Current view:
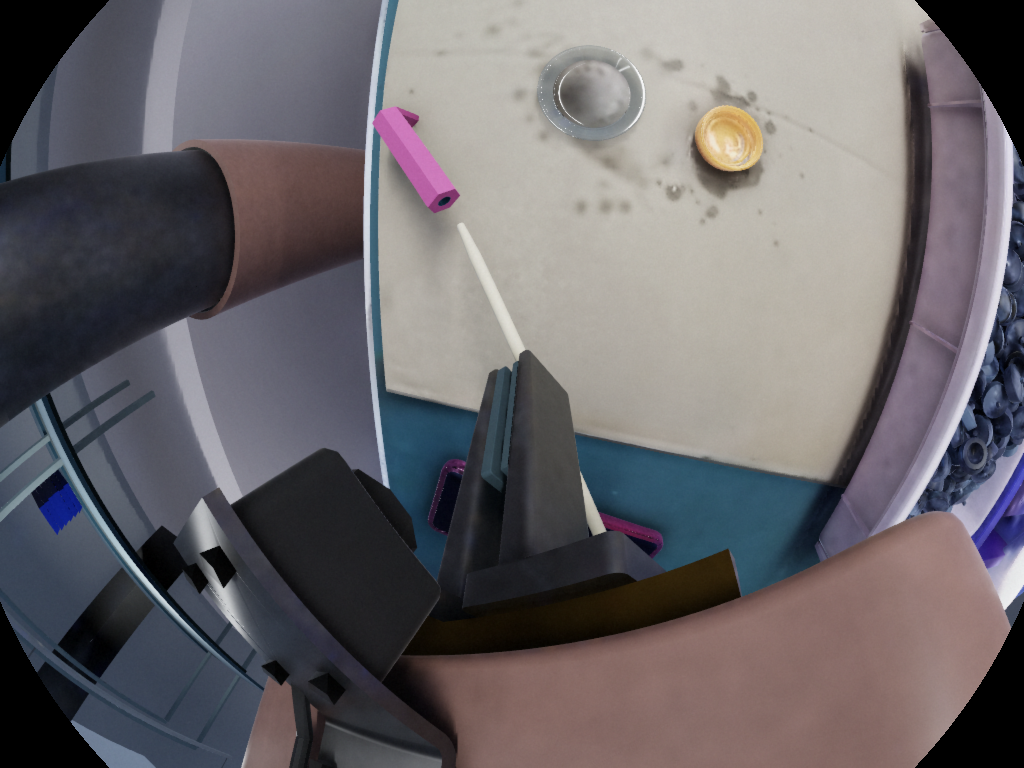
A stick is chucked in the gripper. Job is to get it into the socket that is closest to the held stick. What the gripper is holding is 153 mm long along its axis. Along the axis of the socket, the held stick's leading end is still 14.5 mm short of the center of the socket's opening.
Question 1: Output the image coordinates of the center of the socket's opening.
[444, 201]
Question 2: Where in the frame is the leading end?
[460, 224]
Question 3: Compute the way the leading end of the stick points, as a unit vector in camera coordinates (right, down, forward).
[-0.38, -0.89, 0.26]
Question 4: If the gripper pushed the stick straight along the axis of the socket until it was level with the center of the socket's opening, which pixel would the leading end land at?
[443, 199]
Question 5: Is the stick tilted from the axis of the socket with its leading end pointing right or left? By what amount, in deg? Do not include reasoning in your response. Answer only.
6° right
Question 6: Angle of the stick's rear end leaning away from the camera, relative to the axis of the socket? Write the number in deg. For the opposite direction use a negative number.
-16
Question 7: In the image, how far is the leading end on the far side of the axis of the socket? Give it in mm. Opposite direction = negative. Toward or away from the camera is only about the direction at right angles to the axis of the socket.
-1.7
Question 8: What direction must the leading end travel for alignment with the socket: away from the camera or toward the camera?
Away
